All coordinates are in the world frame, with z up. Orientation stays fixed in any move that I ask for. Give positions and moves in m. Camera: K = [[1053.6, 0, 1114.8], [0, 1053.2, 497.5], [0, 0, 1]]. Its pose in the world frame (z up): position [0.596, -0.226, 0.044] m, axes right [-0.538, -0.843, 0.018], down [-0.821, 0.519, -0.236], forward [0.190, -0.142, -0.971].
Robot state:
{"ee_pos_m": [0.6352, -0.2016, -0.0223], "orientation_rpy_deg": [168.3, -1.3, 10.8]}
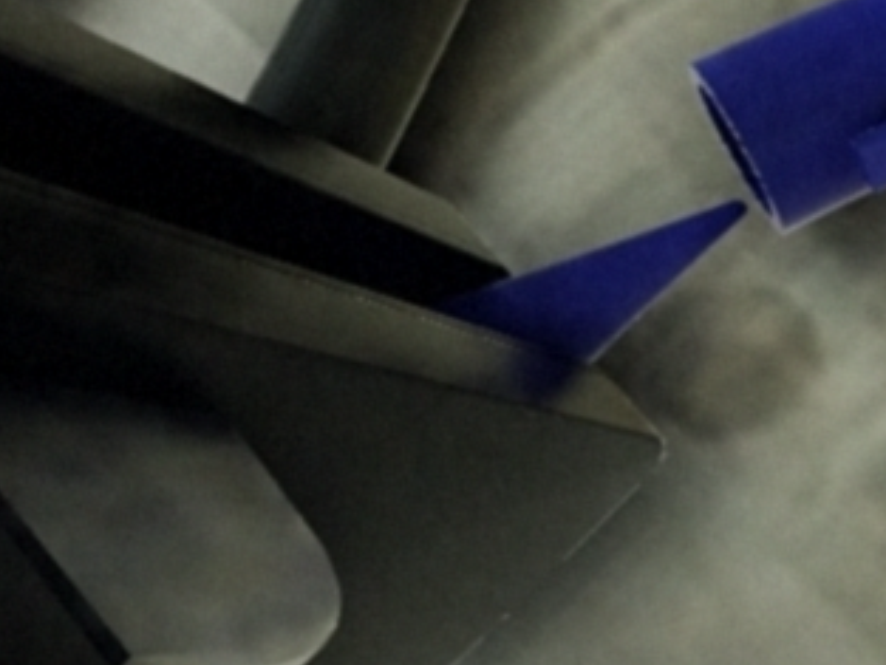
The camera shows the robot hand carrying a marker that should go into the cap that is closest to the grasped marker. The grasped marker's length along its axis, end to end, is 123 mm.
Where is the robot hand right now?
[0.6352, -0.2016, -0.0223]
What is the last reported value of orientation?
[168.3, -1.3, 10.8]
